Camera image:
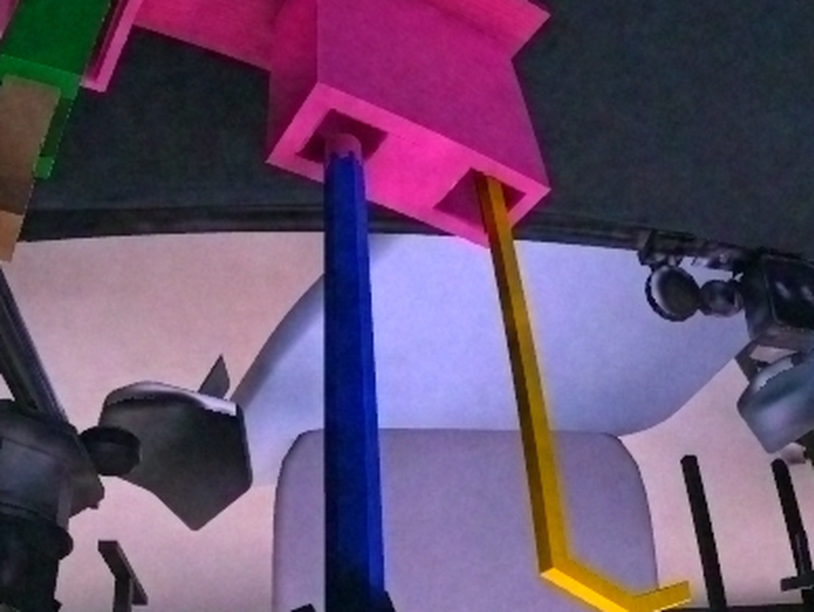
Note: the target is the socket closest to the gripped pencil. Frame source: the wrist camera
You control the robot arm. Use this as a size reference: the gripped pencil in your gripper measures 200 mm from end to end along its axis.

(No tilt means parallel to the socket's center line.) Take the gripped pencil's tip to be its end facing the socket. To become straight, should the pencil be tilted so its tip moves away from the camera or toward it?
It should be tilted so its tip moves toward the camera.
